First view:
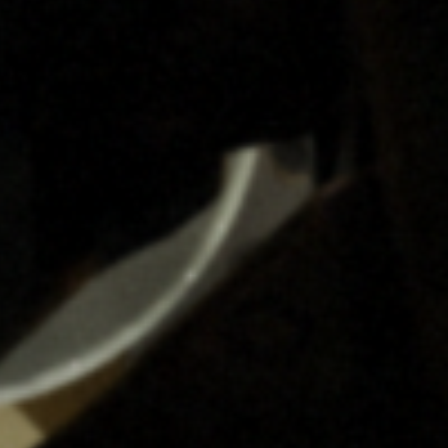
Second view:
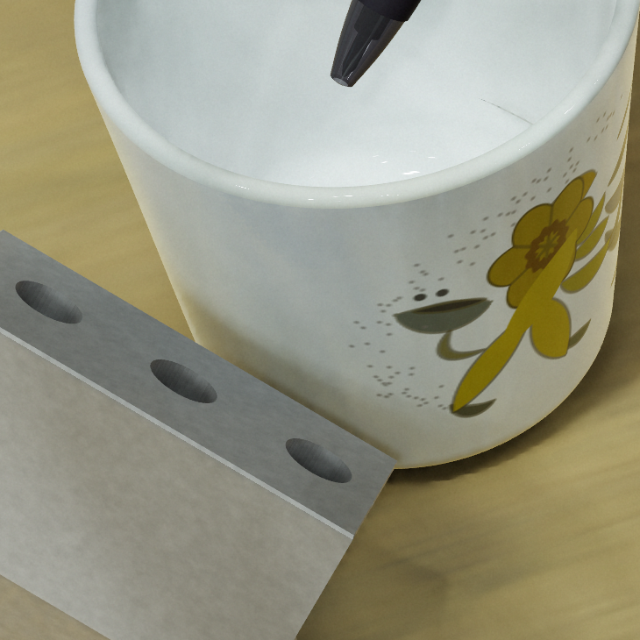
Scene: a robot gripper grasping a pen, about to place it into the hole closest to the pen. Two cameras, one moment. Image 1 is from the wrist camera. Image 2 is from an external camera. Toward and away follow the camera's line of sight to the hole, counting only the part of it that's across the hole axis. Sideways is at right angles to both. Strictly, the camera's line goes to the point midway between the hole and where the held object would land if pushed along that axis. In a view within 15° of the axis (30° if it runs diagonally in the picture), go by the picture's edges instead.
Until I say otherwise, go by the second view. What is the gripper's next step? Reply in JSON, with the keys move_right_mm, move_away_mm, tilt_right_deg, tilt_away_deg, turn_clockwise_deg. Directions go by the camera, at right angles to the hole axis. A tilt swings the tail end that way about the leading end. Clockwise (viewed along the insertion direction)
{"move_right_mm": 1.4, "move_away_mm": -3.4, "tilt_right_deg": 1, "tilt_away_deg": 1, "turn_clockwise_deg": 0}

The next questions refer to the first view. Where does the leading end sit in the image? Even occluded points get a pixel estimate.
[287, 172]

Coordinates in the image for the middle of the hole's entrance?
[262, 269]

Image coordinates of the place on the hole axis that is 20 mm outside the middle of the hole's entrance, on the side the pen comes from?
[278, 237]

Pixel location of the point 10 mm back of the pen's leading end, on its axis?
[298, 152]

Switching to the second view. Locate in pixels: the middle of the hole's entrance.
[183, 381]

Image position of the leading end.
[340, 82]

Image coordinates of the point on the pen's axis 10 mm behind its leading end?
[369, 27]

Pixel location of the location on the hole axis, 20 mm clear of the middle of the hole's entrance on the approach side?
[240, 279]

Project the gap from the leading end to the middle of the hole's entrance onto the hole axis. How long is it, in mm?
55 mm

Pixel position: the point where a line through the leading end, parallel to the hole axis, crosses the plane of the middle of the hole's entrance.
[180, 370]

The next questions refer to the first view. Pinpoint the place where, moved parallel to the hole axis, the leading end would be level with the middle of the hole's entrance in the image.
[242, 272]
